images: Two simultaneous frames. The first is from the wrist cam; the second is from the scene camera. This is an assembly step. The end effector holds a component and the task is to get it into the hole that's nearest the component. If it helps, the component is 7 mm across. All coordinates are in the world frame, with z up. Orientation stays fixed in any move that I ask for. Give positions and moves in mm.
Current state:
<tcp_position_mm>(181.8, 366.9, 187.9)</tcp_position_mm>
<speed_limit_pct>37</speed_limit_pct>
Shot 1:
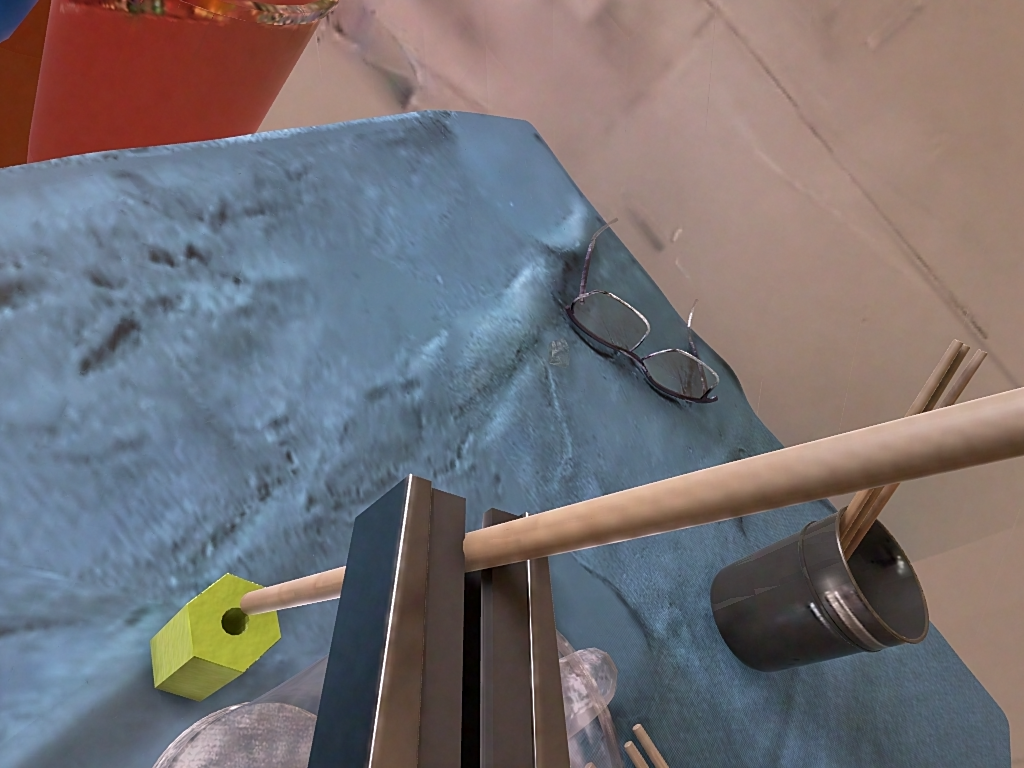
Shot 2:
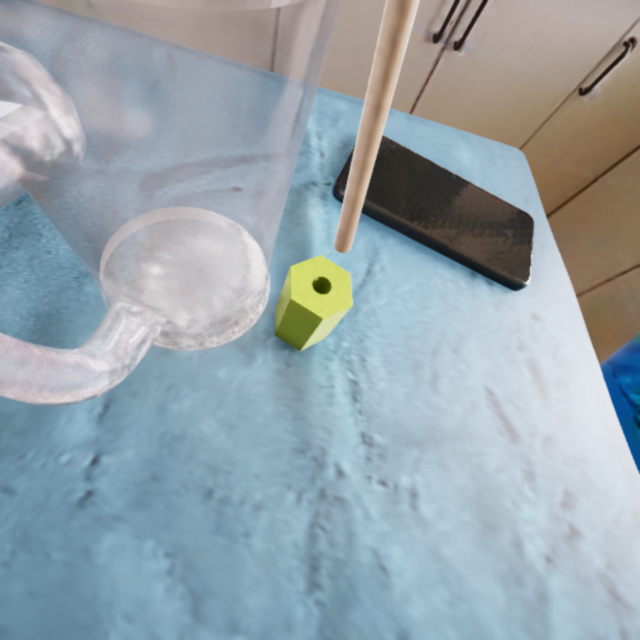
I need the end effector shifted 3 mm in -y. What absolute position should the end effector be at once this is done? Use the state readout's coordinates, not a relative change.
(181.8, 363.9, 187.9)
